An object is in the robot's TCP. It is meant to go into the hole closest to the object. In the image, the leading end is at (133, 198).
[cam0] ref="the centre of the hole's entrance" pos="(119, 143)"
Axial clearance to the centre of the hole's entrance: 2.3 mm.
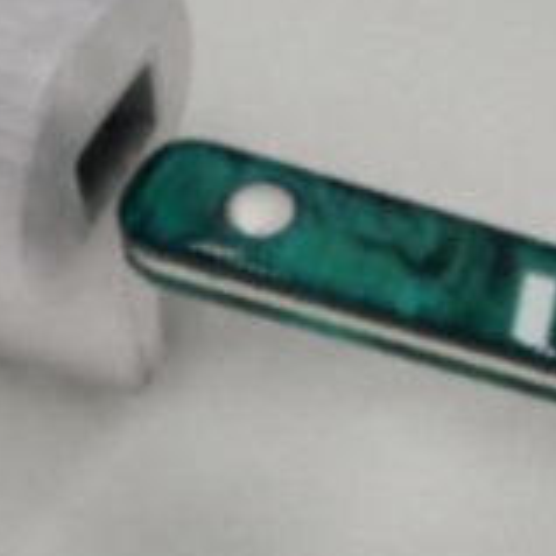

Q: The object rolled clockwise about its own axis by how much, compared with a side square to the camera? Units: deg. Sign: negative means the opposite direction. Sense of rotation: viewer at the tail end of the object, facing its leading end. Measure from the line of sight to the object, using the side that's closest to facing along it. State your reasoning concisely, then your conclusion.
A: Across its leading end, its midline runs from (106, 240) to (158, 160)
Square to the camera, that would run from (115, 249) to (152, 148)
So it's rolled about 31° clockwise
Answer: 31
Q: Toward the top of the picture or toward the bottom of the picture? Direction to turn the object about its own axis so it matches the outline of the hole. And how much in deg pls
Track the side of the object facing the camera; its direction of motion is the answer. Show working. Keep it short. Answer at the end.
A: Across its leading end, its midline runs from (106, 240) to (158, 160)
Matched to the hole, that would run from (106, 240) to (159, 160)
So it's rolled about 1° toward the bottom of the picture
Answer: Up, 1 degree
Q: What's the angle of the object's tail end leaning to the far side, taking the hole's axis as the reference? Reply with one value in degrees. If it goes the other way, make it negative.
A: -2
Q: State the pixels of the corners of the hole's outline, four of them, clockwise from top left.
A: (150, 57), (156, 128), (88, 230), (73, 161)
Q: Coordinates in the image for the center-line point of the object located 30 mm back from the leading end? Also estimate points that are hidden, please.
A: (450, 294)
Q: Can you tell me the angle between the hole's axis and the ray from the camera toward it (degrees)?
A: 70 degrees
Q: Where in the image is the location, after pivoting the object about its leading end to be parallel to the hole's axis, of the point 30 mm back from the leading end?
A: (449, 298)
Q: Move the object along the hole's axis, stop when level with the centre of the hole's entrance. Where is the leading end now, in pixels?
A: (109, 191)
